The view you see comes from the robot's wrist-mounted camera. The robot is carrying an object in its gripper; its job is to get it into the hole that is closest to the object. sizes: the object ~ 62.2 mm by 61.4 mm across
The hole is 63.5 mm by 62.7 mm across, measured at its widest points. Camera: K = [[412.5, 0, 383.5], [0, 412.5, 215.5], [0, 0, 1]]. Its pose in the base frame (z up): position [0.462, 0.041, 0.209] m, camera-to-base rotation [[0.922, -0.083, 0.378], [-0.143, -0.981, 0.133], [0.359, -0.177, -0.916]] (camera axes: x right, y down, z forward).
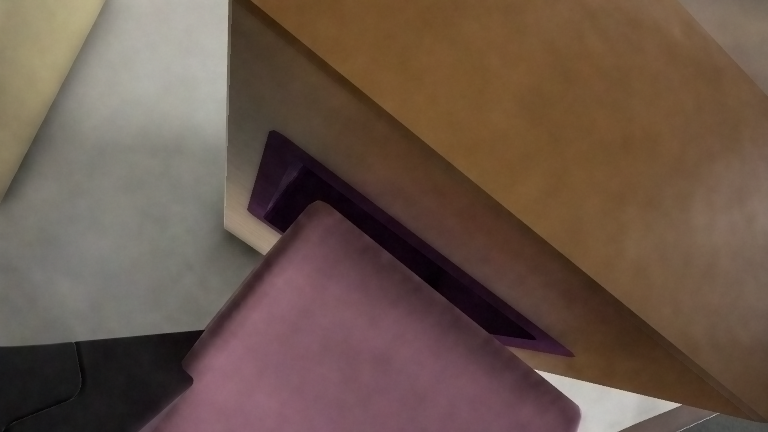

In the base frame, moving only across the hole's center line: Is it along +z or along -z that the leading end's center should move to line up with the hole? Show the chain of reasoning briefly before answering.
Move right ≈ -9.7 mm, along [0.72, -0.63, 0.29]
Move farther from the camera ≈ 9.9 mm, along [0.22, -0.19, -0.96]
z: -9.7 × 0.29 + 9.9 × -0.96 = -12.3 mm
=> -z
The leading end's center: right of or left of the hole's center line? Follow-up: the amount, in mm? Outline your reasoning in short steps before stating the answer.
Leading end at (386, 318), hole at (372, 266)
Gap along the axis ≈ 11.1 mm
Pushed straight in, it lands at (410, 278)
Its miss has a component of 38.3 px right
Scale that way ≈ 3.96 px/mm
Offset = 38.3 / 3.96 = 9.7 mm
=> 9.7 mm right
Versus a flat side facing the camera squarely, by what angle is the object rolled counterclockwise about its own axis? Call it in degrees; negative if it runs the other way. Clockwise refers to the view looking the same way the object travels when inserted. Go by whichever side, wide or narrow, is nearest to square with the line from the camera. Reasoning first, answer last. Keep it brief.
Across its leading end, its midline runs from (281, 237) to (481, 391)
Square to the camera, that would run from (278, 251) to (504, 391)
So it's rolled about 19° clockwise
=> -19
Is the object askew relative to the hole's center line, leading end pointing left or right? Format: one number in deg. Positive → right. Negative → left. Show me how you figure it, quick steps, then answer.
Leading end at (386, 318)
20 mm back along its center line: (339, 399)
If it were straight, that would be at (340, 400)
The difference has a component of 1.4 px left
At about 4.76 px/mm, that's 1.4 / 4.76 = 0.3 mm
Its rear end leans asin(0.3 / 20) = 1° that way, so its leading end points right
=> 1
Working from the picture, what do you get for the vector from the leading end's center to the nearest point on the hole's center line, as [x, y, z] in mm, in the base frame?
[-4.7, 4.2, -12.3]
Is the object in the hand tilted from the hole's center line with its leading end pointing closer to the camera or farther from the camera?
farther
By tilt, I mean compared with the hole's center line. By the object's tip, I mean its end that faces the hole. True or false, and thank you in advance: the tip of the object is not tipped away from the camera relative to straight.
False
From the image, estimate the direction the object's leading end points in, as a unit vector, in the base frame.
[0.70, 0.71, -0.12]
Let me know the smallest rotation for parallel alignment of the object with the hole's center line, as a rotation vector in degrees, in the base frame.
[5, -5, 3]
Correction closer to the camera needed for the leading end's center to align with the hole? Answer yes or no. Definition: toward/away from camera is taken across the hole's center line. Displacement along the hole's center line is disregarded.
no
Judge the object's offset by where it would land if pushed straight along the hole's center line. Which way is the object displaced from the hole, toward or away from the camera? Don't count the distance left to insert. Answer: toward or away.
toward
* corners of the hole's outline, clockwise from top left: (293, 157), (541, 341), (412, 323), (262, 218)
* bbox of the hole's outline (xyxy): [262, 157, 541, 341]
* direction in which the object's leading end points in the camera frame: [0.50, -0.73, 0.47]
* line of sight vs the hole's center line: 76°
